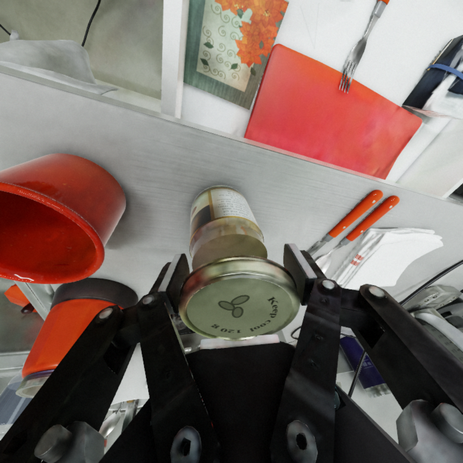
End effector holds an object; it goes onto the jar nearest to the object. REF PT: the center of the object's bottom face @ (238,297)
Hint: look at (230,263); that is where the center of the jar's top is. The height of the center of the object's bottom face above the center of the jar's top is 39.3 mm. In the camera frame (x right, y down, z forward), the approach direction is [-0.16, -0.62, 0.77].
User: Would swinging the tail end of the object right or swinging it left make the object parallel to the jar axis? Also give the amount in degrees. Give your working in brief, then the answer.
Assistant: Leading end at (238,297)
10 mm back along its center line: (239,312)
If it were straight, that would be at (241,312)
The difference has a component of 1.9 px left
At about 1.63 px/mm, that's 1.9 / 1.63 = 1.2 mm
Its tail end leans asin(1.2 / 10) = 7° that way, so its leading end points right
Answer: 7° right

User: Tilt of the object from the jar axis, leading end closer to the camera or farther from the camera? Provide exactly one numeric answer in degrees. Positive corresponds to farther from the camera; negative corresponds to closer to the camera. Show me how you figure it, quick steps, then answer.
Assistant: Leading end at (238,297)
10 mm back along its center line: (239,312)
If it were straight, that would be at (241,312)
The difference has a component of 0.8 px closer to the camera
At about 0.74 px/mm, that's 0.8 / 0.74 = 1.1 mm
Its tail end leans asin(1.1 / 10) = 6° that way, so its leading end points farther from the camera
Answer: 6

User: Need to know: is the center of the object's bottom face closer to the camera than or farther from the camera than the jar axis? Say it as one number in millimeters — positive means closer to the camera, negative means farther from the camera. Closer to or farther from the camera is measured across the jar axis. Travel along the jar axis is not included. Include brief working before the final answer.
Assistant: Leading end at (238,297), jar at (230,263)
Gap along the axis ≈ 39.3 mm
Pushed straight on, it lands at (229,254)
Its miss has a component of 9.1 px closer to the camera
Scale that way ≈ 0.77 px/mm
Offset = 9.1 / 0.77 = 11.8 mm
Answer: 11.8
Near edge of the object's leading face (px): (230,255)
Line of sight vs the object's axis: 55°
